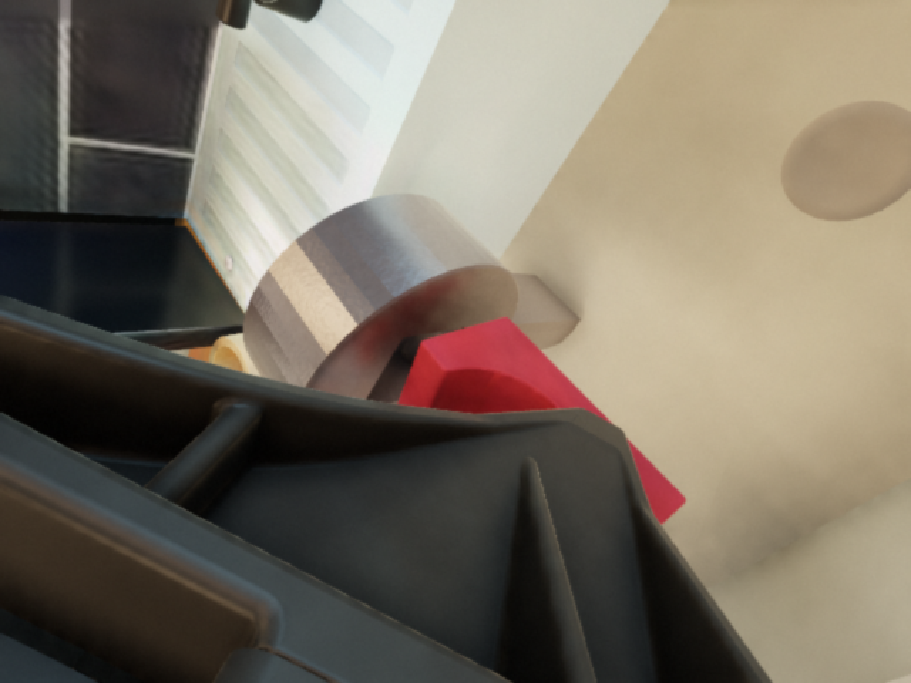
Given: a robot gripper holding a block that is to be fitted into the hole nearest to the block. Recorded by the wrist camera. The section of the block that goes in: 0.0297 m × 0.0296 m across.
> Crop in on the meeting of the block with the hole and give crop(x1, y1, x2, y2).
crop(280, 210, 570, 500)
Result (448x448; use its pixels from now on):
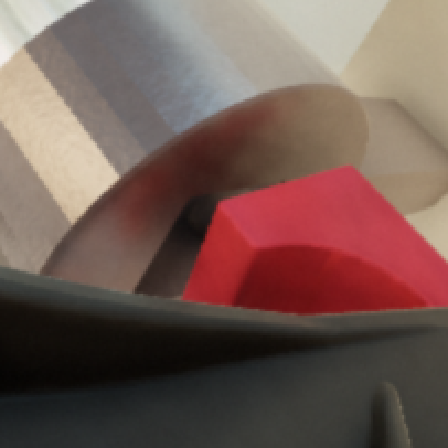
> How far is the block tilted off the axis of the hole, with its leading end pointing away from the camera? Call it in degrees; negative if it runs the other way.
4
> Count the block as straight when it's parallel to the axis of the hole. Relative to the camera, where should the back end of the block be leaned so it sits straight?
Away from the camera
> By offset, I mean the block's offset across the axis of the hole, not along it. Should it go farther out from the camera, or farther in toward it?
Farther out from the camera, 9.1 mm.
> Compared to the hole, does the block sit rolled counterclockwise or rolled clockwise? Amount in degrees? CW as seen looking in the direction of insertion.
Counterclockwise, 11 degrees
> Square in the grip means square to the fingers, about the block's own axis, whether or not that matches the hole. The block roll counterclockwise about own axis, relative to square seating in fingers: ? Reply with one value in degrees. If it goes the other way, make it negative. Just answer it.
9
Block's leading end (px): [260, 240]
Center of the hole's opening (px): [214, 244]
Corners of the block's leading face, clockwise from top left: [215, 199], [351, 161], [294, 271], [170, 320]
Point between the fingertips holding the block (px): [430, 395]
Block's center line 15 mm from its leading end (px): [313, 304]
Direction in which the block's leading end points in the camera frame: [-0.58, -0.68, 0.45]
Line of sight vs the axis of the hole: 67 degrees
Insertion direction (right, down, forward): [-0.59, -0.70, 0.39]
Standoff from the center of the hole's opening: 8.8 mm
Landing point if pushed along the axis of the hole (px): [231, 204]
